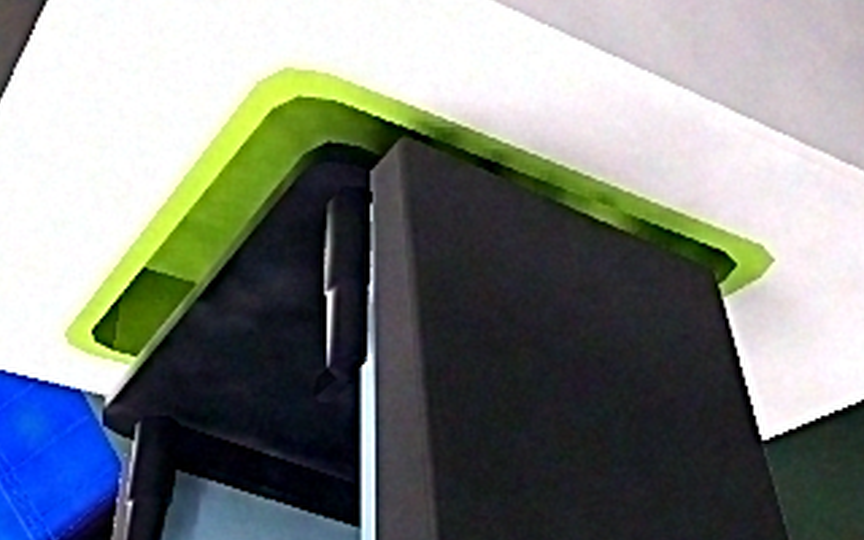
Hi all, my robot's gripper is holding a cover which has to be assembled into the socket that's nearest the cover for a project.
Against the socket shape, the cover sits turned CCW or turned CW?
CW
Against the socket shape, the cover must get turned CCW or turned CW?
CCW
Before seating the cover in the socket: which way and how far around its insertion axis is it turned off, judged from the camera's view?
clockwise 2°
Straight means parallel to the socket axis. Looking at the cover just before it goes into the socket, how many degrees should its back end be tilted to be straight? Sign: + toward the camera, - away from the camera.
-10°
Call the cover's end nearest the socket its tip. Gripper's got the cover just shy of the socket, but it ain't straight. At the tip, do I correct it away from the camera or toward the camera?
Toward
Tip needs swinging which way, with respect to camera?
Toward the camera.
